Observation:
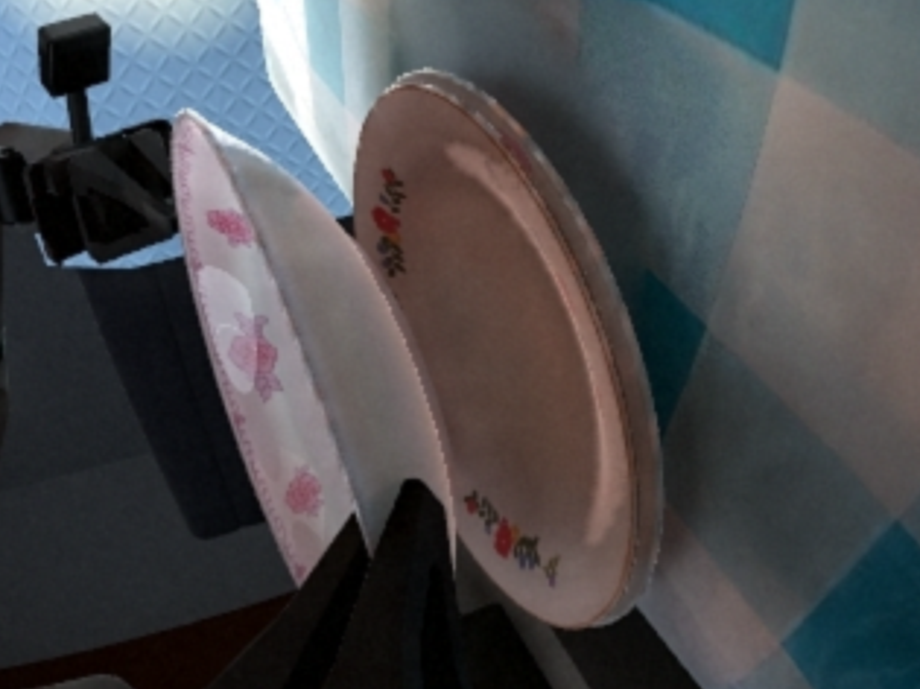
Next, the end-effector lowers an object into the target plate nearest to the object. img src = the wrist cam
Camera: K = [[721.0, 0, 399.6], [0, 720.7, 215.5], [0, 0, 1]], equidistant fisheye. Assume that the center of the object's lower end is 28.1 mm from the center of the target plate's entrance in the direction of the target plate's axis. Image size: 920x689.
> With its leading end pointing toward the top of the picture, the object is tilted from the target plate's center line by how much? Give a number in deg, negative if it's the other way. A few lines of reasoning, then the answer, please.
Leading end at (370, 391)
30 mm back along its center line: (274, 424)
If it were straight, that would be at (272, 423)
The difference has a component of 1.9 px toward the bottom of the picture
At about 3.53 px/mm, that's 1.9 / 3.53 = 0.5 mm
Its tail end leans asin(0.5 / 30) = 1° that way, so its leading end points toward the top of the picture
Answer: 1

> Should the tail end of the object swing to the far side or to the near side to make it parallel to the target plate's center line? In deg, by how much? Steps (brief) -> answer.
If it were straight, the object would be seen about 78° from end-on
It's seen about 74° from end-on
Its tail end leans 78 - 74 = 4° to the near side, so its leading end points to the far side
Answer: far side, 4°

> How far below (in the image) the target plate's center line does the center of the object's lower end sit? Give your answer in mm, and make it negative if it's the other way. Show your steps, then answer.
Leading end at (370, 391), target plate at (459, 364)
Gap along the axis ≈ 28.1 mm
Pushed straight in, it lands at (457, 361)
Its miss has a component of 3.1 px toward the top of the picture
Scale that way ≈ 3.29 px/mm
Offset = 3.1 / 3.29 = 0.9 mm
Answer: -0.9

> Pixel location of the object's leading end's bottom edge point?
(430, 550)

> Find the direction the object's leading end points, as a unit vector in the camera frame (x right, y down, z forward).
[0.89, -0.25, 0.38]

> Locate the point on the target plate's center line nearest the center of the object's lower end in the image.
(372, 394)
